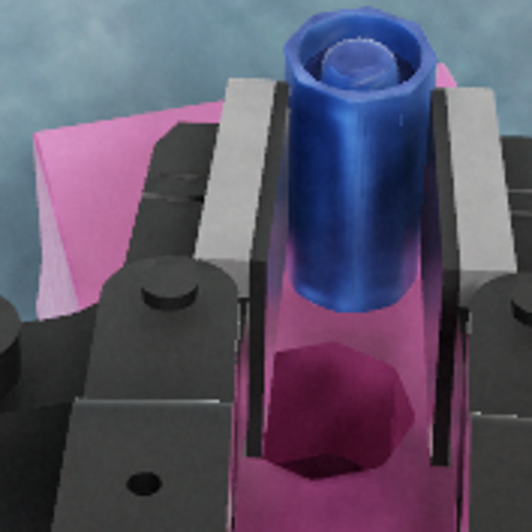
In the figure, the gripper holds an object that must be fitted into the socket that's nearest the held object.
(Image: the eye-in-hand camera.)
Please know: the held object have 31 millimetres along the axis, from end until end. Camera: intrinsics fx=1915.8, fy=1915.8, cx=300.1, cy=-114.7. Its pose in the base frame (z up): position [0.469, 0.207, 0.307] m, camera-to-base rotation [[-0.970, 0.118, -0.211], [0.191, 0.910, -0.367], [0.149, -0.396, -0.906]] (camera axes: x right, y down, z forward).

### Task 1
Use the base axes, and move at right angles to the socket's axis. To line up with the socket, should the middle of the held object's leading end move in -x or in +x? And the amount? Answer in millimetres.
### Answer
+x, 5.5 mm
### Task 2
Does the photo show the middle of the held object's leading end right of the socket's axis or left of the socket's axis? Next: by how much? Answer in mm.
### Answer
right, 2.8 mm
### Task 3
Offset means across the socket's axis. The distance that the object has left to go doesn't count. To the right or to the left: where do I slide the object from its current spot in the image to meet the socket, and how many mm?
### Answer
To the left, 2.8 mm
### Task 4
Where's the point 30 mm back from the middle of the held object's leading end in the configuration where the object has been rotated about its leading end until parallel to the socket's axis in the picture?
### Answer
[357, 54]
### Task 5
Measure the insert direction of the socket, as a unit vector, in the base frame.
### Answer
[0.00, 0.59, -0.81]
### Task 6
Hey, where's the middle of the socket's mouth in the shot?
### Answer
[323, 408]
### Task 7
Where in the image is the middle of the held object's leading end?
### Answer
[351, 266]
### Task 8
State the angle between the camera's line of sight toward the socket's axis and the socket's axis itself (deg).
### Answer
43°
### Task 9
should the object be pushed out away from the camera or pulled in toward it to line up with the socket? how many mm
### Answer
pulled in toward the camera, 10.5 mm
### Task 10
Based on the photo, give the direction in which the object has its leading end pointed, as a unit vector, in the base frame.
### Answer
[0.00, 0.56, -0.83]
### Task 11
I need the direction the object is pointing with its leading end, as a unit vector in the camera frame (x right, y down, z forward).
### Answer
[-0.02, 0.84, 0.54]
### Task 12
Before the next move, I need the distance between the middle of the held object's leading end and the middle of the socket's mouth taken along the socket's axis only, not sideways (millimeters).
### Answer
11.8 mm
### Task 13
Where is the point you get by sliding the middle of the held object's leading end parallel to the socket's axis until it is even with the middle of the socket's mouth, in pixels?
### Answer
[348, 342]
